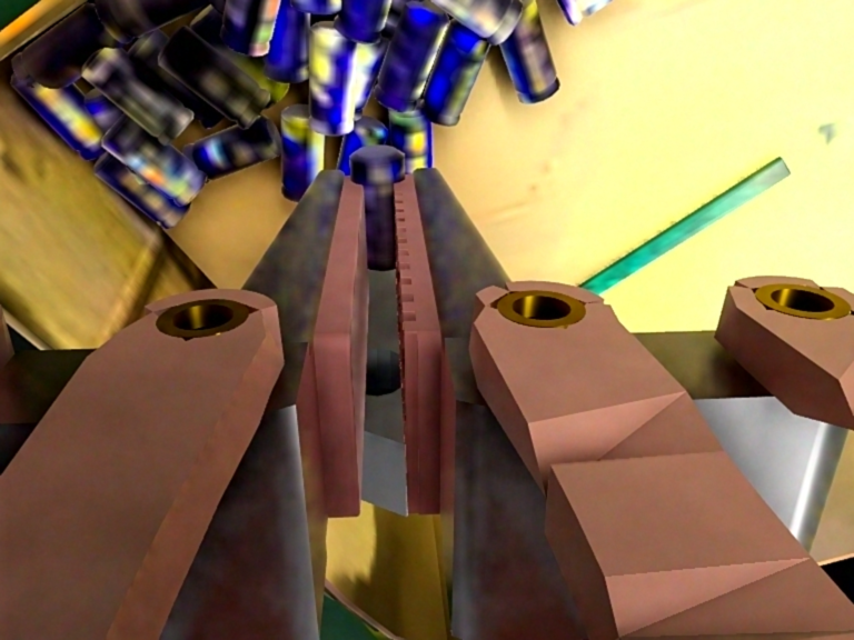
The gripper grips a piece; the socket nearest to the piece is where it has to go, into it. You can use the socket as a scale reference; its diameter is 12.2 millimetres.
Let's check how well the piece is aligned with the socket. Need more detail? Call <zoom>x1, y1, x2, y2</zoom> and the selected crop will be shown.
<zoom>230, 140, 610, 520</zoom>
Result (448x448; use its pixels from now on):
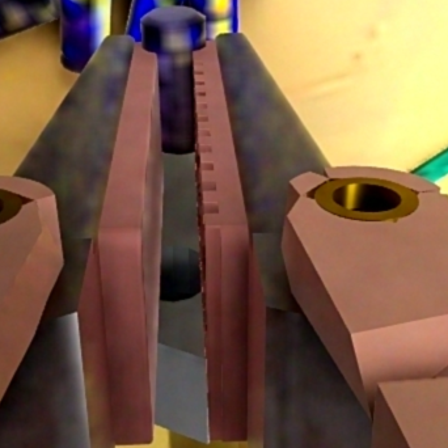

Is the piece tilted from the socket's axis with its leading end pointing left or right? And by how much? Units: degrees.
1° right

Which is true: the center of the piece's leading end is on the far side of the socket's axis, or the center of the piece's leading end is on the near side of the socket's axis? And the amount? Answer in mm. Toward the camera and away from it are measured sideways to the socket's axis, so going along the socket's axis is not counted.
2 mm to the far side

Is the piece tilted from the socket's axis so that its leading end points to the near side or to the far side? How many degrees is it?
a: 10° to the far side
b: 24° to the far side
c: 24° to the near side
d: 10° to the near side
d

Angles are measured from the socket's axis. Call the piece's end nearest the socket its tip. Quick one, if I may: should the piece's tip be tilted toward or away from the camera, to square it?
Away

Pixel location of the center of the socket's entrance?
(172, 272)

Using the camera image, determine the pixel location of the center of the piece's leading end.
(179, 143)

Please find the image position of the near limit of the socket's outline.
(173, 302)

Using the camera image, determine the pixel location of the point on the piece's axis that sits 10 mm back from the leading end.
(175, 76)

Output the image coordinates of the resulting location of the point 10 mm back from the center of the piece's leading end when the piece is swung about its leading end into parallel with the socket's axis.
(176, 82)

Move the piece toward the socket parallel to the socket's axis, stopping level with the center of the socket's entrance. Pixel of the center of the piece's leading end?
(184, 265)
